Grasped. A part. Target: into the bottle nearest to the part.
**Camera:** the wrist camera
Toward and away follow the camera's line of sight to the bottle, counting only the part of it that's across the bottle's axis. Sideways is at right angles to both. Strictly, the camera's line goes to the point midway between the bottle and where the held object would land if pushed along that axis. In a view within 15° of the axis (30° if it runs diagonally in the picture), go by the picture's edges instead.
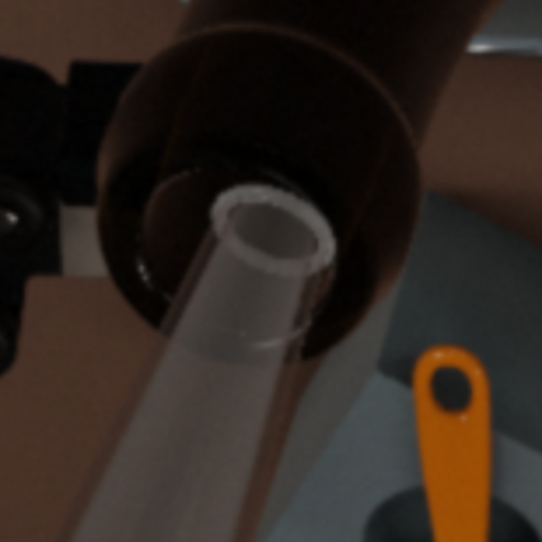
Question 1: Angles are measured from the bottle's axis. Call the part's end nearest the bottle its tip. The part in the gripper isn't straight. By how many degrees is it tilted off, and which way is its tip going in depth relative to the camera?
17°, tip toward the camera
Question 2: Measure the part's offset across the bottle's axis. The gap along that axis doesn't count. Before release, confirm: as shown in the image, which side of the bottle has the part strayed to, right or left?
Right
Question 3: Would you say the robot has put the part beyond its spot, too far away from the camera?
No
